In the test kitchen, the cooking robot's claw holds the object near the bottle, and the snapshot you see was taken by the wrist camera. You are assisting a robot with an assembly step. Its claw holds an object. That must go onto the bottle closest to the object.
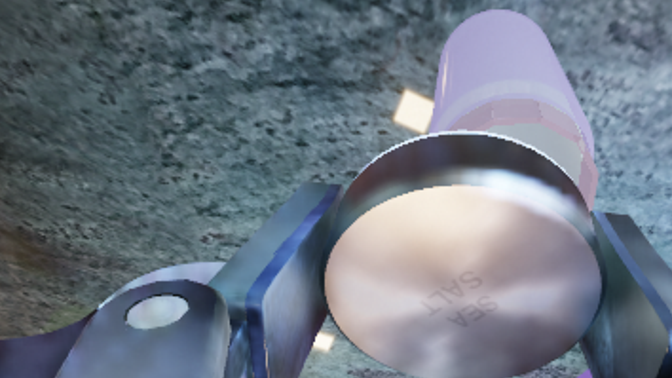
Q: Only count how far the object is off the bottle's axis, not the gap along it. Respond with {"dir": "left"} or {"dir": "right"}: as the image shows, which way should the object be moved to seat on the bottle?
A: {"dir": "right"}

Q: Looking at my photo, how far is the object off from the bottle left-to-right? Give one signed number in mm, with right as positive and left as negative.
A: -11.1 mm

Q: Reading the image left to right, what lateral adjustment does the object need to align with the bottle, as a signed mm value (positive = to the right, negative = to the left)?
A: +11.1 mm

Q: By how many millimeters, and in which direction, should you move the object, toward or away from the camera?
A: 7.4 mm away from the camera
